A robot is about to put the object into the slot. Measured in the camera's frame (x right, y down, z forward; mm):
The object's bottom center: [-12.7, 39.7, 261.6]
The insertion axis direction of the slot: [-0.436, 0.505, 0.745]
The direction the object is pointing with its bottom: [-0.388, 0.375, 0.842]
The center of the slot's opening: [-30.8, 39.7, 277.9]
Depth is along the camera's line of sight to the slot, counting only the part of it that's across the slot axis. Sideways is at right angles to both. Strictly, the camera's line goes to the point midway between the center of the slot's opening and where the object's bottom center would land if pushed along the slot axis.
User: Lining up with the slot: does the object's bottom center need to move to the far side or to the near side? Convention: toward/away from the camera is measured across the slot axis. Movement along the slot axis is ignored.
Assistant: far side

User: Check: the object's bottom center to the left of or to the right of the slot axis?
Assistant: right

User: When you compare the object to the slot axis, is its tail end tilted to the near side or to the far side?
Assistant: near side
